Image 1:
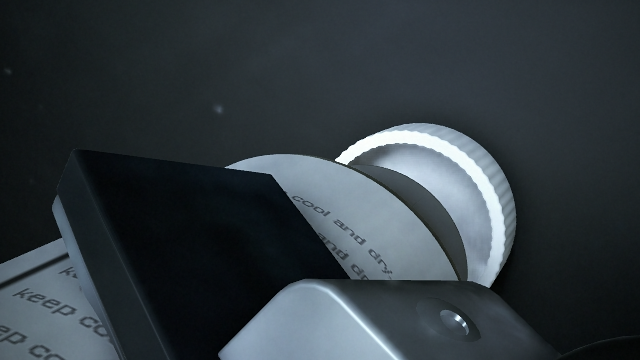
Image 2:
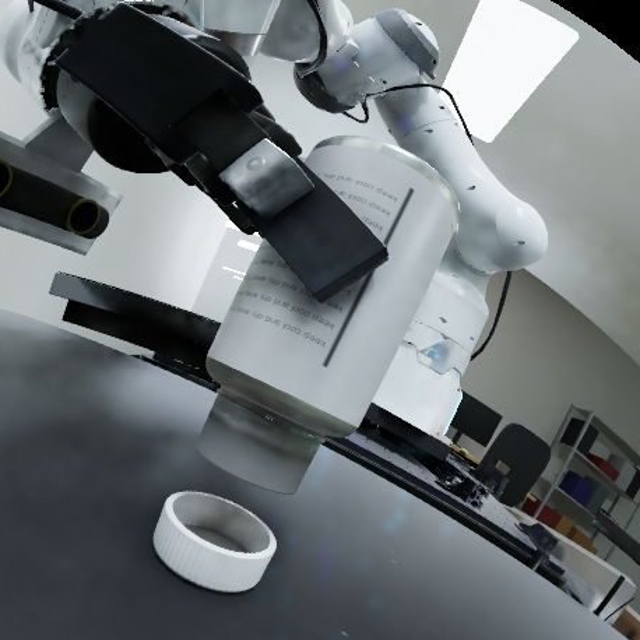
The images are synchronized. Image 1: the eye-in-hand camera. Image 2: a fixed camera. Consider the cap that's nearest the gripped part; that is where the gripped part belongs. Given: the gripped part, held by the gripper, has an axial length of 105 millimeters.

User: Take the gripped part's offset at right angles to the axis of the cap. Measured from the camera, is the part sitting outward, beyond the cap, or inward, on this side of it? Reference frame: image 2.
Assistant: Outward

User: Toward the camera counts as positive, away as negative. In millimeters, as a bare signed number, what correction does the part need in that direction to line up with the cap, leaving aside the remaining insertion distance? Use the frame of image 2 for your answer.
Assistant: 0.7

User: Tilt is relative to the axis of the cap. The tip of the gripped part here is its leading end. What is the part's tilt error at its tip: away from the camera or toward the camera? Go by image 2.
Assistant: The tip is off by 4° toward the camera.

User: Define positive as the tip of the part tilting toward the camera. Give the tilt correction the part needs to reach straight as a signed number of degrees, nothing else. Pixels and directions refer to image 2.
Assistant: -4
